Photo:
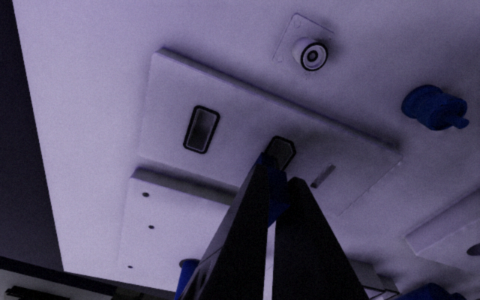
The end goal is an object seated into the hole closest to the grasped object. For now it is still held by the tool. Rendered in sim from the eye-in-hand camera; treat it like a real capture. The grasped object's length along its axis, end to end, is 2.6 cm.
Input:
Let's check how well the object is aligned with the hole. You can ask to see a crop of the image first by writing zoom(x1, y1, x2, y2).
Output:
zoom(210, 120, 310, 220)
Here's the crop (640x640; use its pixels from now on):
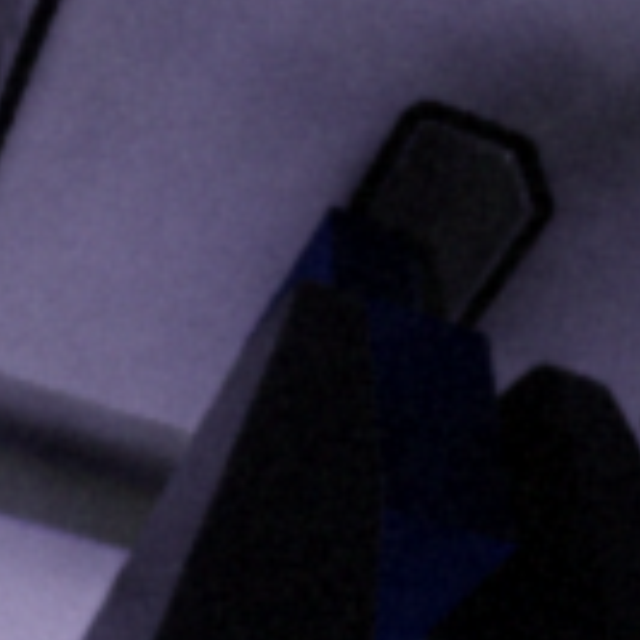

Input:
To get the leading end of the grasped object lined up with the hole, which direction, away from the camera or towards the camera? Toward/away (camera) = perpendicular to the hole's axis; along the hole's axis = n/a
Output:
towards

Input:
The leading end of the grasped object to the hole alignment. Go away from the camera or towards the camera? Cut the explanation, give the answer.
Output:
towards

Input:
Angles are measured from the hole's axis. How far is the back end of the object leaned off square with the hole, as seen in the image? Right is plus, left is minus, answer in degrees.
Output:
-3°

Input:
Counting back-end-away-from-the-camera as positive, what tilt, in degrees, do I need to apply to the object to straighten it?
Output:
-6 degrees

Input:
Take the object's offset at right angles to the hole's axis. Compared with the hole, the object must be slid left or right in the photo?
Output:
Right

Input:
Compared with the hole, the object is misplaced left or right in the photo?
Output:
Left

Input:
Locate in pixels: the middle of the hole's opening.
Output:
[426, 246]

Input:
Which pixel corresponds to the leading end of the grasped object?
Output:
[331, 297]

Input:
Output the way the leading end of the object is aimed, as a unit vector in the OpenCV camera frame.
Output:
[0.06, -0.66, 0.75]

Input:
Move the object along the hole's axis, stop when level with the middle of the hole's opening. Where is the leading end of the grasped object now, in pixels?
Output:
[330, 287]
